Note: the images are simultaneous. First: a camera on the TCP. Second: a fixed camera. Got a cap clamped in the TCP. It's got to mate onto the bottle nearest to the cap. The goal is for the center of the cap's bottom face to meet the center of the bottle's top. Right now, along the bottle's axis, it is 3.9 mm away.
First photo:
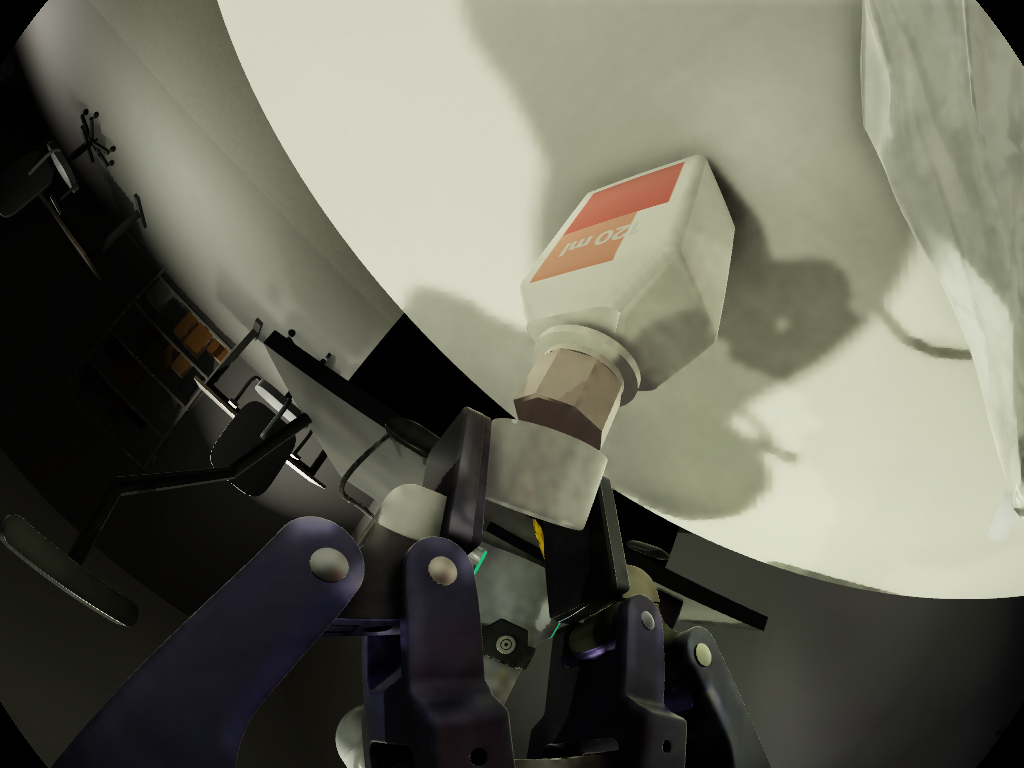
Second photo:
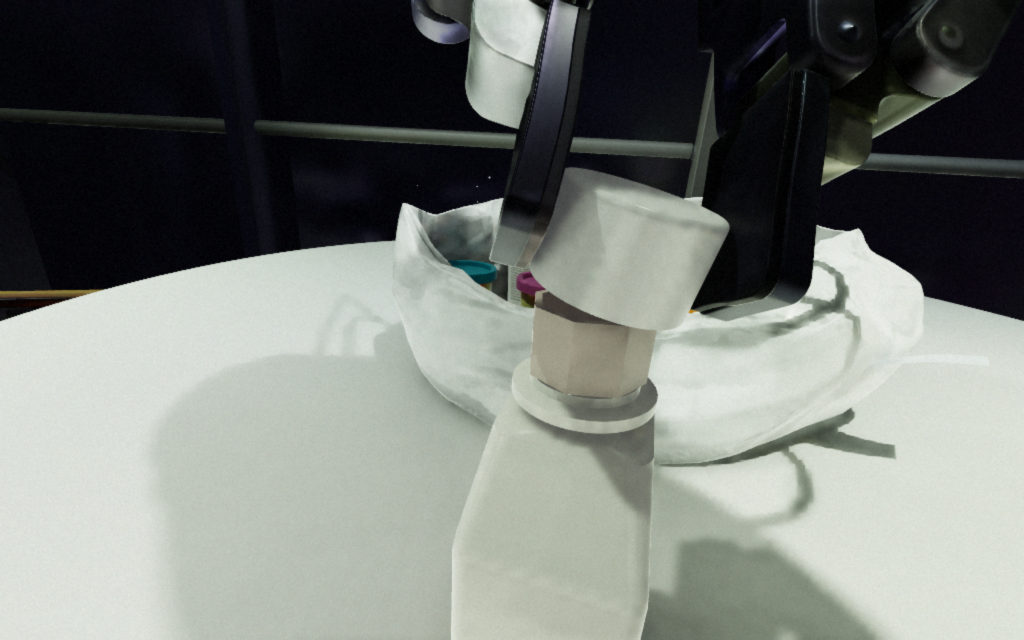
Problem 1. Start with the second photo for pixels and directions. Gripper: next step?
Tilt the cap's rear end 13° to the left and 5° further from the camera, pivoting on its leading end. Shift the cap 1.9 mm to the left and 2.2 mm further from the camera. Then guide it straight on.
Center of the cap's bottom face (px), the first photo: [548, 443]
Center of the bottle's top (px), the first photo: [557, 425]
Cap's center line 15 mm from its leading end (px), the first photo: [528, 500]
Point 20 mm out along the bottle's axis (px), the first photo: [521, 495]
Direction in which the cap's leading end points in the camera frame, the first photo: [0.35, -0.89, 0.31]
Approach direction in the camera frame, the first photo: [0.45, -0.75, 0.48]
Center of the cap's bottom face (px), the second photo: [606, 287]
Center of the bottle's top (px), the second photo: [594, 302]
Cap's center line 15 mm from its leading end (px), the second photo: [637, 210]
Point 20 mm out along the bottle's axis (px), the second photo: [607, 197]
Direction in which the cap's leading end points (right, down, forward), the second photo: [-0.26, 0.85, 0.45]
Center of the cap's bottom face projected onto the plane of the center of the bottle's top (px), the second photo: [603, 306]
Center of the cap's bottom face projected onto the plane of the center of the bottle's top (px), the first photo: [555, 430]
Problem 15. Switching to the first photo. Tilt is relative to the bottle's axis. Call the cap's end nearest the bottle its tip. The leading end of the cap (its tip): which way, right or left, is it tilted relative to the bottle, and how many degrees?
Left, 7°
